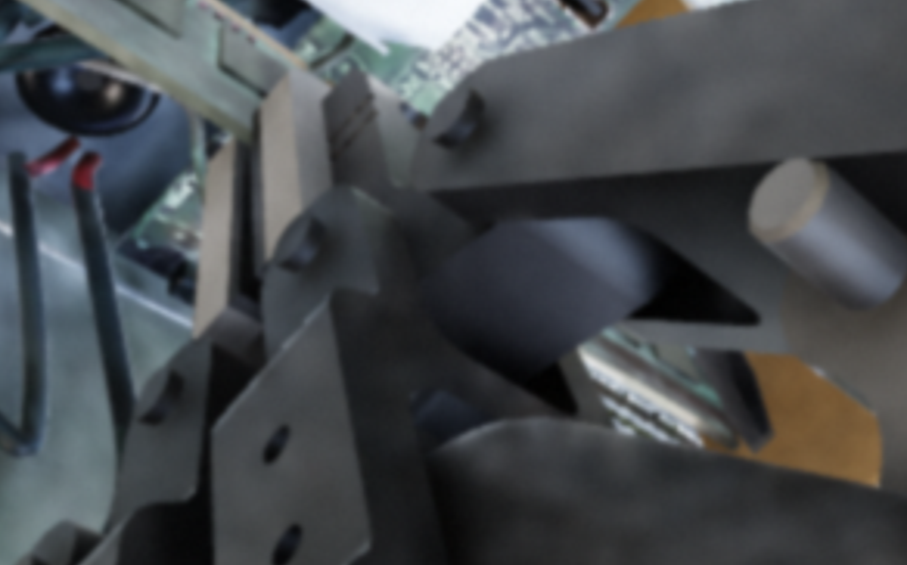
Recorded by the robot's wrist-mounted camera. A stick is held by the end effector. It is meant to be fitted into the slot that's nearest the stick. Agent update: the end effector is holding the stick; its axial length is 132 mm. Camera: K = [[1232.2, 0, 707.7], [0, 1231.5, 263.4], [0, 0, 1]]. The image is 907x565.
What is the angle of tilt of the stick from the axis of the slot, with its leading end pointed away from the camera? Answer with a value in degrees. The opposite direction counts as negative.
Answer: -2
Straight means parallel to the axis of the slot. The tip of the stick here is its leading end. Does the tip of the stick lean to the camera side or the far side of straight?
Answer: It leans to the camera side, by 2°.
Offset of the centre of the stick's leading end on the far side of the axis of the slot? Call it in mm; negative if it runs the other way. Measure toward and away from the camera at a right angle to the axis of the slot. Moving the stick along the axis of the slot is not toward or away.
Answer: -2.7
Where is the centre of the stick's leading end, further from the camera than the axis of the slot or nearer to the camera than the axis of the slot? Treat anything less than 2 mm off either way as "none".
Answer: Nearer
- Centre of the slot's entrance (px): [721, 364]
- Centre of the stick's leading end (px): [706, 383]
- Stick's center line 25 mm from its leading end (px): [590, 306]
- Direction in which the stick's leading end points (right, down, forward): [0.65, 0.49, 0.57]
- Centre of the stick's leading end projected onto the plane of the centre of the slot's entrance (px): [717, 390]
